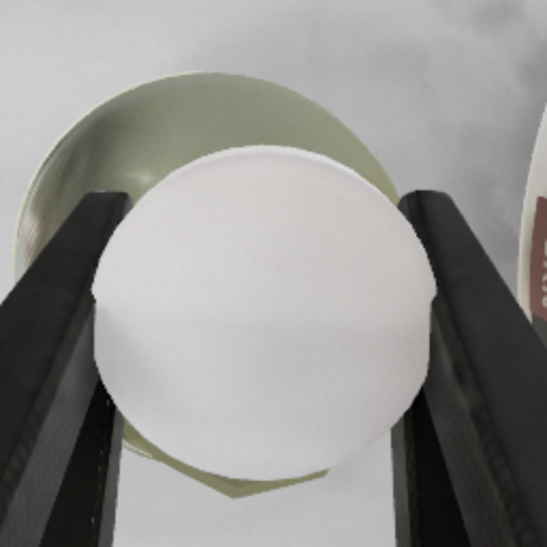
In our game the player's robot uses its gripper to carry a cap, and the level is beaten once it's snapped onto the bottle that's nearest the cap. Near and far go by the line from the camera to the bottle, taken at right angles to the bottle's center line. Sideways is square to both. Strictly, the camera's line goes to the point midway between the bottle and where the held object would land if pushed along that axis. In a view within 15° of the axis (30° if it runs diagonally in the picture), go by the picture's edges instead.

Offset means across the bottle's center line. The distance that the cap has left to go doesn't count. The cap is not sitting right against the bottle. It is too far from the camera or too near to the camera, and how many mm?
Too near to the camera, by 10.8 mm.
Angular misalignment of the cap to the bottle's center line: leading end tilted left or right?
right
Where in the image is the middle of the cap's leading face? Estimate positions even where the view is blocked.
(263, 298)
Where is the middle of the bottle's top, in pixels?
(253, 392)
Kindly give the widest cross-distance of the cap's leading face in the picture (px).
311
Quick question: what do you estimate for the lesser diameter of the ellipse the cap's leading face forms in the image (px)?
293
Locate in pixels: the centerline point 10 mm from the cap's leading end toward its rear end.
(264, 323)
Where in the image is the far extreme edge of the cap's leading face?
(320, 430)
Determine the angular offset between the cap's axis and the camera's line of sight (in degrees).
14
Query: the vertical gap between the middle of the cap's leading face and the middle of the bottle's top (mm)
4.8
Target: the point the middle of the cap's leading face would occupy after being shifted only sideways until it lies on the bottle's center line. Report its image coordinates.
(259, 406)
